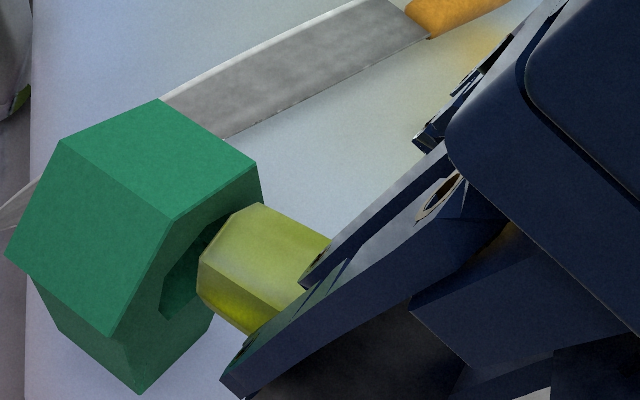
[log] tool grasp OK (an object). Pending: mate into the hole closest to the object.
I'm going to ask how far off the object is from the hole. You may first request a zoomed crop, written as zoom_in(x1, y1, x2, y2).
zoom_in(80, 90, 360, 370)
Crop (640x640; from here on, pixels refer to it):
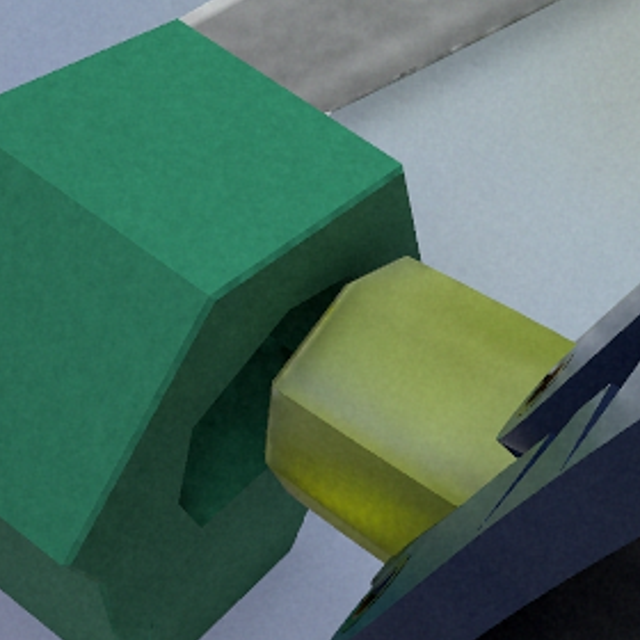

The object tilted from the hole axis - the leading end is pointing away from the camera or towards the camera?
away

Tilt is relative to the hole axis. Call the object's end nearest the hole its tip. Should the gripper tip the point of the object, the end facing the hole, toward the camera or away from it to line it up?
Toward the camera
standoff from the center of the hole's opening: 4.5 mm
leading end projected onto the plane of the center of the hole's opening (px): (312, 345)
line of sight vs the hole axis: 71°

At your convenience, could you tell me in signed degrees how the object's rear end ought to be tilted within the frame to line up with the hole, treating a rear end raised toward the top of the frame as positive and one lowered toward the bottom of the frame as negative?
-2°

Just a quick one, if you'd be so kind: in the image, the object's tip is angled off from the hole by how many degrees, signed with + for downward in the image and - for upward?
+2°
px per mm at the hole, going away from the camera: 2.7
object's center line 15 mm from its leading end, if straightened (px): (440, 435)
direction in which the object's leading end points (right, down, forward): [-0.83, -0.47, 0.31]
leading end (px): (341, 365)
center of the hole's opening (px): (275, 397)
